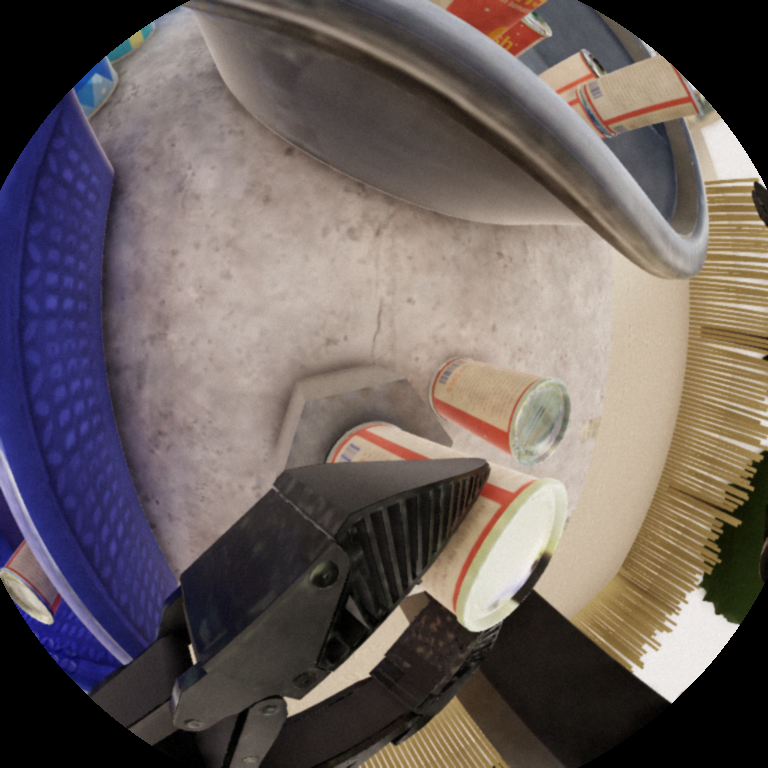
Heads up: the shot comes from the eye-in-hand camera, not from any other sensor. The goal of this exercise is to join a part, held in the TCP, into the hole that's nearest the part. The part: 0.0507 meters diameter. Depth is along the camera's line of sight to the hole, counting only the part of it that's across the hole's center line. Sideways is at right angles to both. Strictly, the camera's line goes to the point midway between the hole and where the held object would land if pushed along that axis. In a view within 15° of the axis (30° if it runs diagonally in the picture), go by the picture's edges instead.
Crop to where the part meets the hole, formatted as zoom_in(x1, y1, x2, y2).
zoom_in(210, 310, 600, 700)
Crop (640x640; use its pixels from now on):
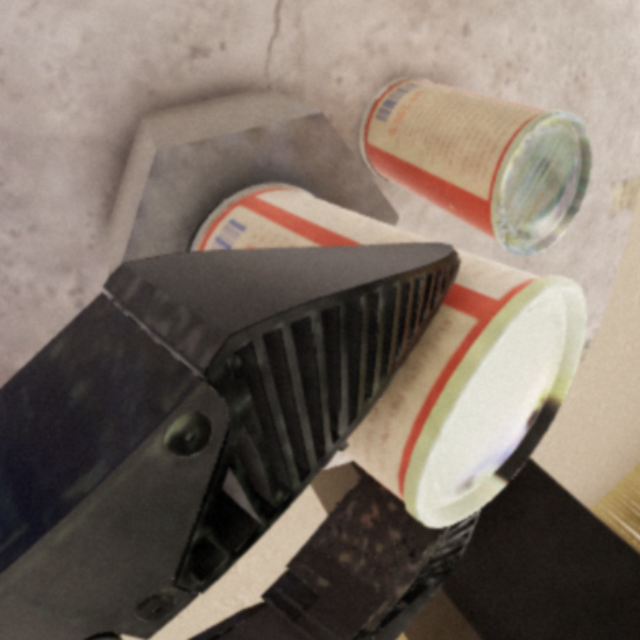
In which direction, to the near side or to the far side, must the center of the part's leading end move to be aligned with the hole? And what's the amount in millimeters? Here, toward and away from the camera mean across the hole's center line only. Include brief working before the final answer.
Leading end at (264, 264), hole at (265, 261)
Gap along the axis ≈ 7.8 mm
Pushed straight in, it lands at (257, 253)
Its miss has a component of 11.9 px to the near side
Scale that way ≈ 2.63 px/mm
Offset = 11.9 / 2.63 = 4.5 mm
Final answer: 4.5 mm to the far side
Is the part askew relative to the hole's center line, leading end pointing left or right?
left
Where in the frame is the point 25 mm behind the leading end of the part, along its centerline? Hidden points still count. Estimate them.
(313, 295)
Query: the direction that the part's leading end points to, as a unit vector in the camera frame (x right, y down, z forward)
[-0.53, -0.09, 0.84]
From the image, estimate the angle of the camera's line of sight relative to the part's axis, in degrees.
37
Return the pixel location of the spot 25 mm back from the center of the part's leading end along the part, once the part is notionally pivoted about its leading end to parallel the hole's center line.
(295, 307)
